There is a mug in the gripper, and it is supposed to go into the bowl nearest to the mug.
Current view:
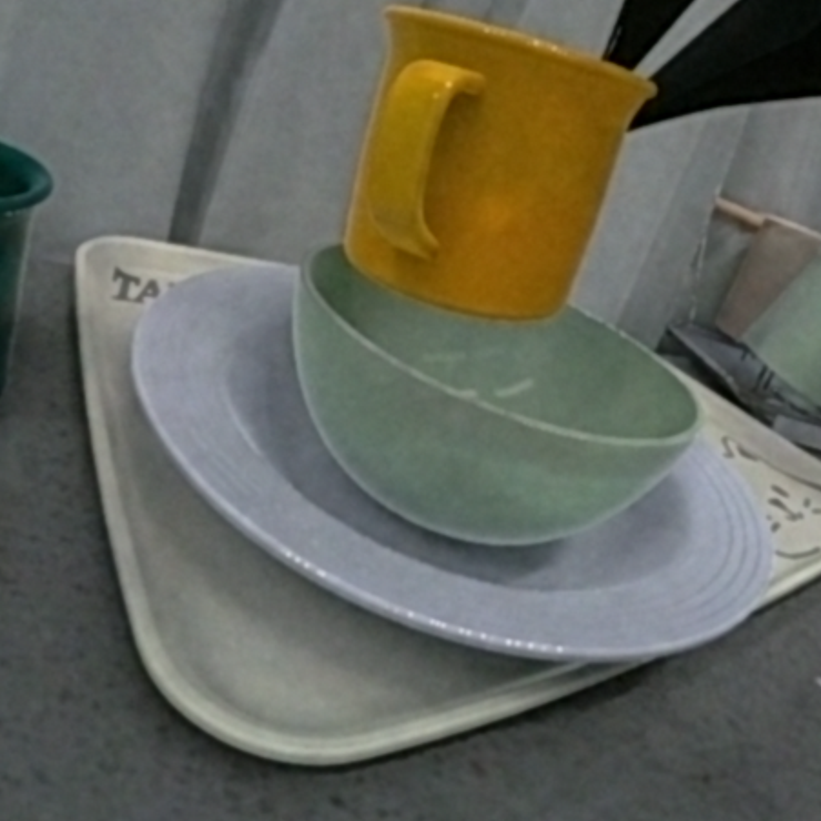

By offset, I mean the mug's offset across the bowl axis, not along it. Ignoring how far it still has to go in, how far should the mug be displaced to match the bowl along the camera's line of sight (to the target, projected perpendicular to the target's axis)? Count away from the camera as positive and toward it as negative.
+11.1 mm
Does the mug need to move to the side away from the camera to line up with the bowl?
Yes
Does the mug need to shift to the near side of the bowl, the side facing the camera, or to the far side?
far
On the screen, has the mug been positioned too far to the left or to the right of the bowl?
It has been positioned too far to the left.
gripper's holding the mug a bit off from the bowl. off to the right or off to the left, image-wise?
to the left
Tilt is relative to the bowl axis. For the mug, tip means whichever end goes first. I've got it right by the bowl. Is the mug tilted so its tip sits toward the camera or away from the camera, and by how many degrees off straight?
Tip away from the camera, 3.7°
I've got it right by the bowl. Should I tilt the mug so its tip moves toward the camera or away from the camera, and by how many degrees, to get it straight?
Tip toward the camera, 3.7°
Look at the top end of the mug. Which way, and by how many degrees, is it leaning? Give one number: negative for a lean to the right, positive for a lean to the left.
+4.7°
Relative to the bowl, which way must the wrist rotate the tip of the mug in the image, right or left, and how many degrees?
Left, 4.7 degrees
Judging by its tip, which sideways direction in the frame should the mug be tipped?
Left
